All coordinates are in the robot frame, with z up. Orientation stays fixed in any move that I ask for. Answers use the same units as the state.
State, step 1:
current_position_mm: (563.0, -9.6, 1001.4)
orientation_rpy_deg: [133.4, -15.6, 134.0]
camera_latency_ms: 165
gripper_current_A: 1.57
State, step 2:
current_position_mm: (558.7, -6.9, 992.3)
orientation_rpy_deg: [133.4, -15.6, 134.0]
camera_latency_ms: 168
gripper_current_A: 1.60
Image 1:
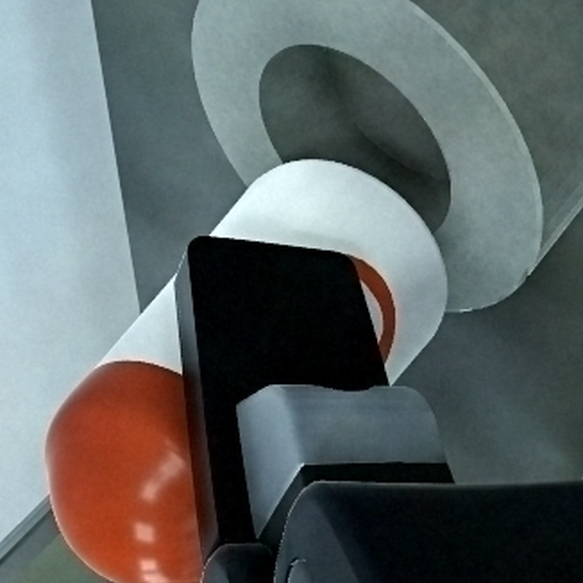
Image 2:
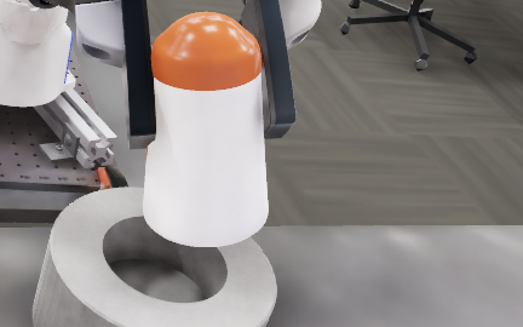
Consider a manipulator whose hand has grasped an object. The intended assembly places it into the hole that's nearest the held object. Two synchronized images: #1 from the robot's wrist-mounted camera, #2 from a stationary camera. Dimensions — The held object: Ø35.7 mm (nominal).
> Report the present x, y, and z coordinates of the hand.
(558.7, -6.9, 992.3)

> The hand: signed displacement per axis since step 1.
(-4.3, 2.7, -9.1)

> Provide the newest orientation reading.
[133.4, -15.6, 134.0]

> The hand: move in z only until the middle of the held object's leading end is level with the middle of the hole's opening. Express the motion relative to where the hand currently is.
(0.0, 0.0, -10.1)
